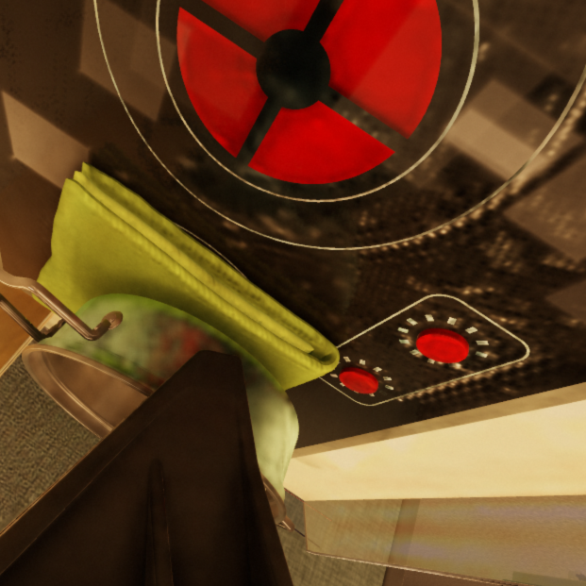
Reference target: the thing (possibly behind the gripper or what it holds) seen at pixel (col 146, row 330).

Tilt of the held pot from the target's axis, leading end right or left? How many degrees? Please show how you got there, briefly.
Leading end at (188, 369)
10 mm back along its center line: (174, 392)
If it were straight, that would be at (174, 392)
The difference has a component of 0.1 px left
At about 2.82 px/mm, that's 0.1 / 2.82 = 0.0 mm
Its back end leans asin(0.0 / 10) = 0° that way
Answer: 0°
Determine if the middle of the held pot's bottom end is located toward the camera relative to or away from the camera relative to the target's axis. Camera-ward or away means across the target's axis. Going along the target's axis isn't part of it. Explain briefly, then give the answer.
Leading end at (188, 369), target at (146, 330)
Gap along the axis ≈ 8.1 mm
Pushed straight on, it lands at (199, 352)
Its miss has a component of 10.7 px toward the camera
Scale that way ≈ 1.04 px/mm
Offset = 10.7 / 1.04 = 10.3 mm
Answer: Toward
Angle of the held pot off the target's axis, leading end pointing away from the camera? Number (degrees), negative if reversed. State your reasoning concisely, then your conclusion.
Leading end at (188, 369)
10 mm back along its center line: (174, 392)
If it were straight, that would be at (174, 392)
The difference has a component of 0.1 px away from the camera
At about 0.92 px/mm, that's 0.1 / 0.92 = 0.1 mm
Its back end leans asin(0.1 / 10) = 1° that way, so its leading end points toward the camera
Answer: -1
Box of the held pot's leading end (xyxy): [93, 290, 296, 434]
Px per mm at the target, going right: 2.5
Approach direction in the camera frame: [0.47, -0.71, 0.53]
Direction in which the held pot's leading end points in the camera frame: [0.48, -0.71, 0.52]
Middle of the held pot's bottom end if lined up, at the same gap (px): (134, 345)
